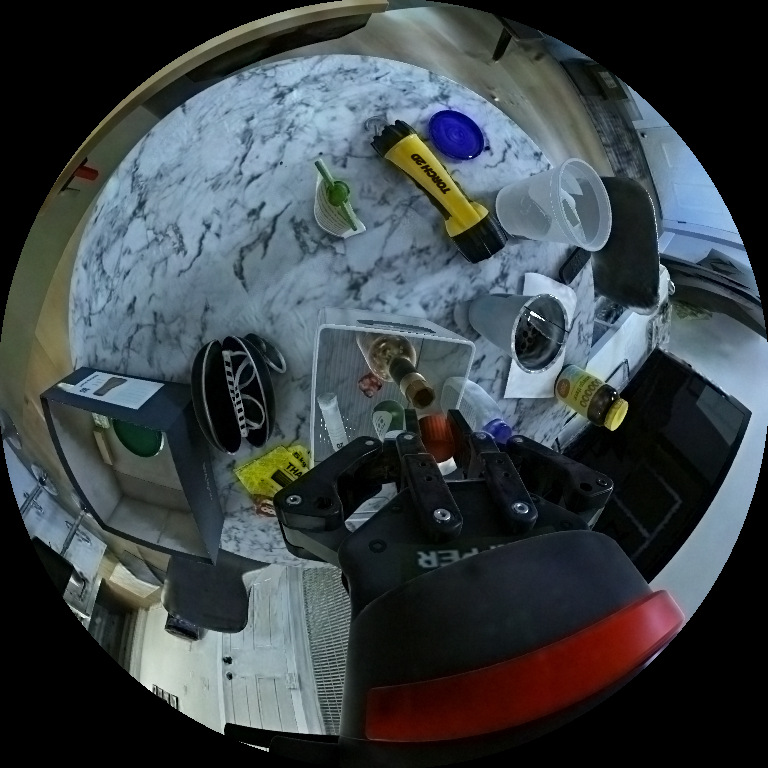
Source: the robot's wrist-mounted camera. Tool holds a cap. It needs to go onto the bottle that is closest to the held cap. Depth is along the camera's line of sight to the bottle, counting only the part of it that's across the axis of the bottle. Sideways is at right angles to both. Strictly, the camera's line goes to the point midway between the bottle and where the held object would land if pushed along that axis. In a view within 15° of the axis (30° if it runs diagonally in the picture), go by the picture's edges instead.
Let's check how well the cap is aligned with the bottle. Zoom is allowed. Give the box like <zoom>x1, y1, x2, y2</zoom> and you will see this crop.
<zoom>330, 360, 450, 480</zoom>
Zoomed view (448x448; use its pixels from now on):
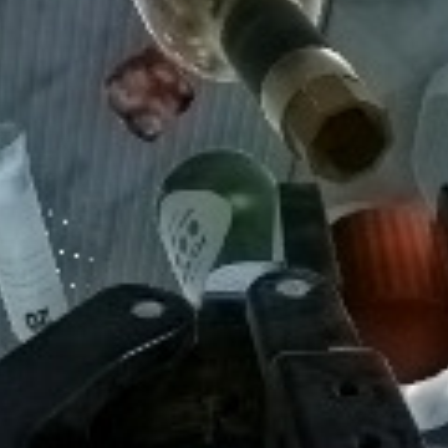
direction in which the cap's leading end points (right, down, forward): [0.00, -0.61, 0.79]
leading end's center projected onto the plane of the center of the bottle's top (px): (317, 161)
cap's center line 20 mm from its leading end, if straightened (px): (428, 325)
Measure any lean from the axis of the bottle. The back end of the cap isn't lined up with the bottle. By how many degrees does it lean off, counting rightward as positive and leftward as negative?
-17°
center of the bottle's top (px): (349, 142)
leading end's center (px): (379, 253)
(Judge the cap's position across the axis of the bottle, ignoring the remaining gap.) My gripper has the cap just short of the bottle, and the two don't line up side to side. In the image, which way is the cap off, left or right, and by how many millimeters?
Left, 7 mm
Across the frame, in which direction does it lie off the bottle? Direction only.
left
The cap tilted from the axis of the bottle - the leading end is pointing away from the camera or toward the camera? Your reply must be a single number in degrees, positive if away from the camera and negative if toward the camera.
-3
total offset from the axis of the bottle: 7 mm
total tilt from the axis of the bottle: 18°
